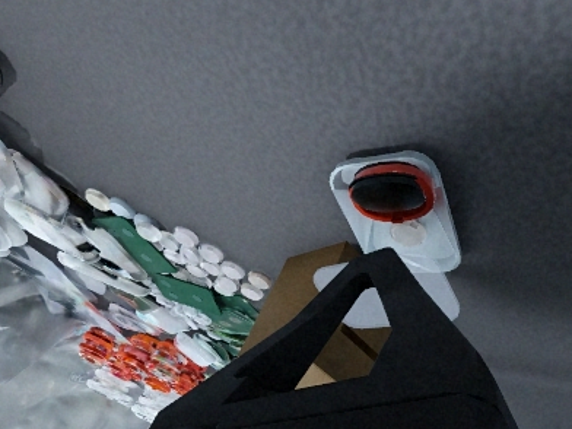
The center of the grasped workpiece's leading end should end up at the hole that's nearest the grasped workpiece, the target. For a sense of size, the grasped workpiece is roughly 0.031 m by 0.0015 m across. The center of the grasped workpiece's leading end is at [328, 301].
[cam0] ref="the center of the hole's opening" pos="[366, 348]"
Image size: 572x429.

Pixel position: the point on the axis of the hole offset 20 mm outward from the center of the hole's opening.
[407, 346]
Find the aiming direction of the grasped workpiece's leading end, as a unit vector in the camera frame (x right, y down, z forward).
[-0.79, 0.14, 0.60]
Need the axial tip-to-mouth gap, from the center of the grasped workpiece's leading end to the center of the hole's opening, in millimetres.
1.1 mm
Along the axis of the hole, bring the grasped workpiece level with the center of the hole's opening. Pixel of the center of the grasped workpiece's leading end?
[326, 301]
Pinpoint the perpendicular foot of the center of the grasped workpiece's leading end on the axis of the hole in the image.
[368, 348]
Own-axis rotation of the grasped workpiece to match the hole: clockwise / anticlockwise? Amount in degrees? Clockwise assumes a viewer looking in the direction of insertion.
Anticlockwise, 7 degrees
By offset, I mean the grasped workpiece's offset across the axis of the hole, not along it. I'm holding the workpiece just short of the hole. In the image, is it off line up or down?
up
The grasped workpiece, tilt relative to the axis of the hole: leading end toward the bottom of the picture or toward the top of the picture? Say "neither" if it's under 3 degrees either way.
neither
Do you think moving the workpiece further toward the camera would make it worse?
Yes
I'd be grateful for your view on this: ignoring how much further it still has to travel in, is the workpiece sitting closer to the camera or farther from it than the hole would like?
closer
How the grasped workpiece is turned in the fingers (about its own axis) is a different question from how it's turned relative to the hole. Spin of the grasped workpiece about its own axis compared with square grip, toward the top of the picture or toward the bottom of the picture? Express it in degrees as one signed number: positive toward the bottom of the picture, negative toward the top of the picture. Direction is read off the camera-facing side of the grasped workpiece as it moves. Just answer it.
2
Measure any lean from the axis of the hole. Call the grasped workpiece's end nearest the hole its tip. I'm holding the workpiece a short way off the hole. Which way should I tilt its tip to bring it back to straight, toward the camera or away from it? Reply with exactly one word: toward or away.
away
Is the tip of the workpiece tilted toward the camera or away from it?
toward
